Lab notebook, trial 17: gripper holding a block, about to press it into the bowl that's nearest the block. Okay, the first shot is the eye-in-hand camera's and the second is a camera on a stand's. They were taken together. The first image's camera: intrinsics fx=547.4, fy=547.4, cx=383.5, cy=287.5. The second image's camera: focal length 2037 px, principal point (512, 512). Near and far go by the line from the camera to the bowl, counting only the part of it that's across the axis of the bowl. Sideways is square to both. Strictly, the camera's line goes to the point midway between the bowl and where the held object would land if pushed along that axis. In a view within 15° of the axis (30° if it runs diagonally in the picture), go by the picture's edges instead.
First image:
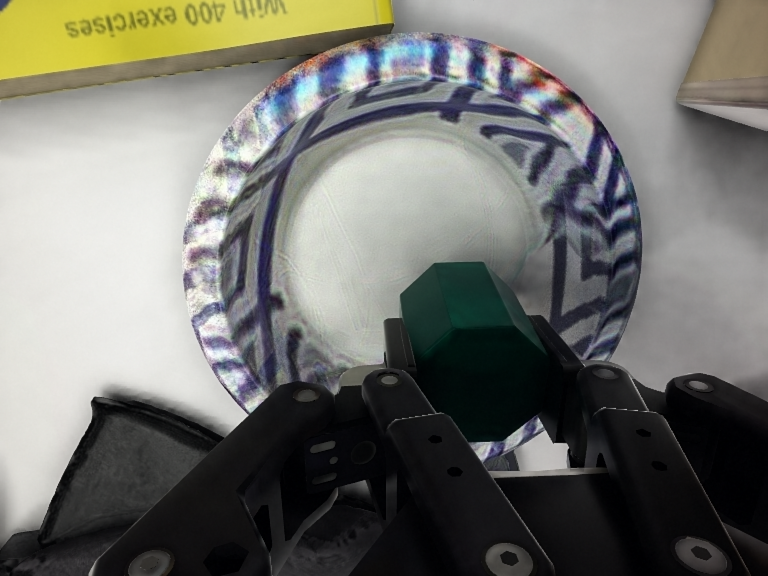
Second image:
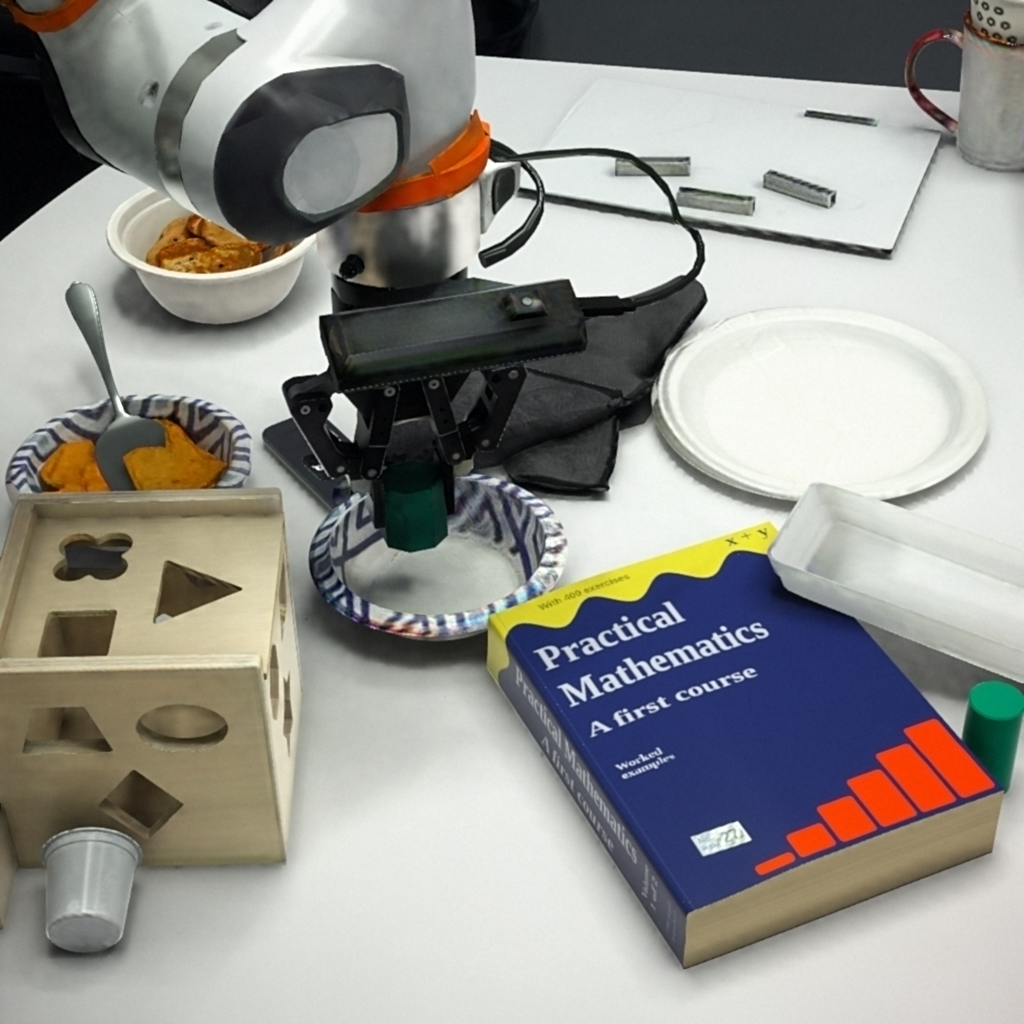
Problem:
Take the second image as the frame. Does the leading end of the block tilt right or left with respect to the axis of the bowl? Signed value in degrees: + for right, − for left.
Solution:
2

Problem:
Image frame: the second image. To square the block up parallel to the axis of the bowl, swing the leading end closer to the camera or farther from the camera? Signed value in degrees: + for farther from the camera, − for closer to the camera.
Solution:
8

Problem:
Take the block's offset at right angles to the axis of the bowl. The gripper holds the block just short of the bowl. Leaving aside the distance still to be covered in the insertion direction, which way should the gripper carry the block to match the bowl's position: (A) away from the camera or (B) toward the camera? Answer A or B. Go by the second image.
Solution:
B

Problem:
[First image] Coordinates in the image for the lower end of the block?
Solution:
(455, 313)

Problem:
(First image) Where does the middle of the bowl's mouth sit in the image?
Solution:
(419, 287)

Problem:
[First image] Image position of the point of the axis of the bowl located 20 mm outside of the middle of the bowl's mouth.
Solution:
(427, 309)

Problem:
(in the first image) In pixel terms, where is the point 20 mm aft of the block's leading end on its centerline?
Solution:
(466, 346)

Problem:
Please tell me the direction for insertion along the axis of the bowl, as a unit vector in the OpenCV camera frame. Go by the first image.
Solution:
[-0.06, -0.31, 0.95]

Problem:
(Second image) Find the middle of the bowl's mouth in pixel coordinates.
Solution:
(437, 544)

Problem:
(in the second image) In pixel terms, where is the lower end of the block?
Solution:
(415, 535)

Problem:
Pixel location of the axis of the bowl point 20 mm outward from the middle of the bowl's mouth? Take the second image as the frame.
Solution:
(436, 517)

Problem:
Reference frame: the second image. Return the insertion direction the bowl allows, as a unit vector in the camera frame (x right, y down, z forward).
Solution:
[0.02, 0.78, 0.62]

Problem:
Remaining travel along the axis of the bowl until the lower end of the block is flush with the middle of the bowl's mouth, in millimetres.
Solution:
3 mm

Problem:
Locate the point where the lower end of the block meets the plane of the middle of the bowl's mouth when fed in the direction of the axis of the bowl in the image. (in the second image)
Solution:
(415, 539)

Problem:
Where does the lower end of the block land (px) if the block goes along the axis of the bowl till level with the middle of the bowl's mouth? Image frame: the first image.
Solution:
(453, 309)
